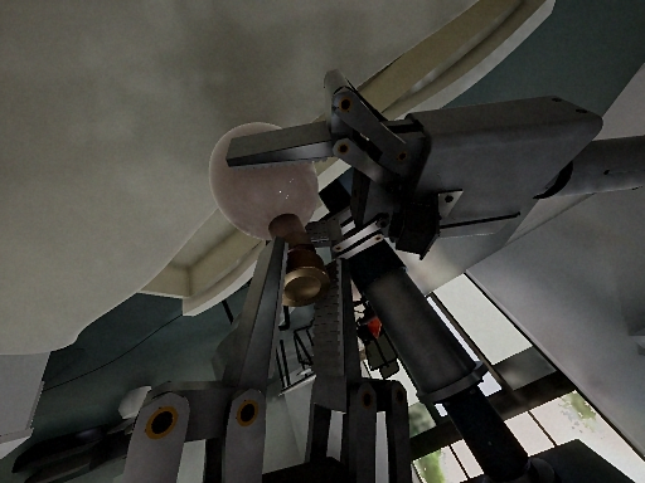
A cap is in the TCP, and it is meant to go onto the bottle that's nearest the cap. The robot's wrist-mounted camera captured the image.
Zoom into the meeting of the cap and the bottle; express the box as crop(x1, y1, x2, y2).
crop(240, 170, 370, 300)
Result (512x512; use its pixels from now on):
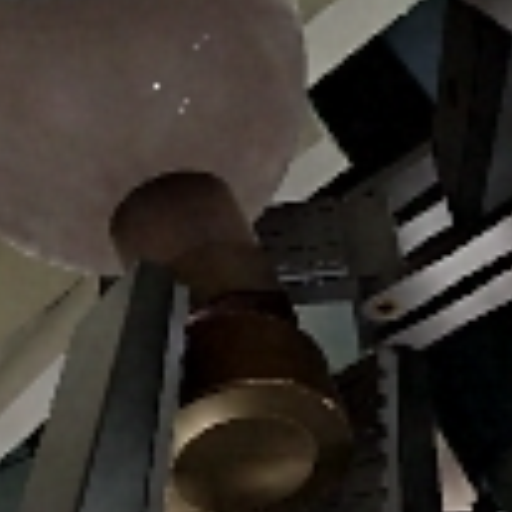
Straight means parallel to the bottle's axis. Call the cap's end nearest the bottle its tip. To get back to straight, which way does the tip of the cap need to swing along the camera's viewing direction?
Toward the camera
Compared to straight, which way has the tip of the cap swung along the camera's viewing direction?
Away from the camera
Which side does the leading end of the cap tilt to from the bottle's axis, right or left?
right
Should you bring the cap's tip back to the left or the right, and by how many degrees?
The left, 7°
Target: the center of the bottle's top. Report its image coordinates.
[227, 340]
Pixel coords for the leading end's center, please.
[228, 390]
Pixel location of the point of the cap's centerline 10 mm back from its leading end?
[239, 442]
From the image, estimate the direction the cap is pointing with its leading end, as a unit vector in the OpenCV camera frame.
[-0.24, -0.58, 0.78]
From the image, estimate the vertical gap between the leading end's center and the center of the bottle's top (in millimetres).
9 mm
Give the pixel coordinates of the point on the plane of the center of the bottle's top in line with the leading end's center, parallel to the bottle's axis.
[207, 340]
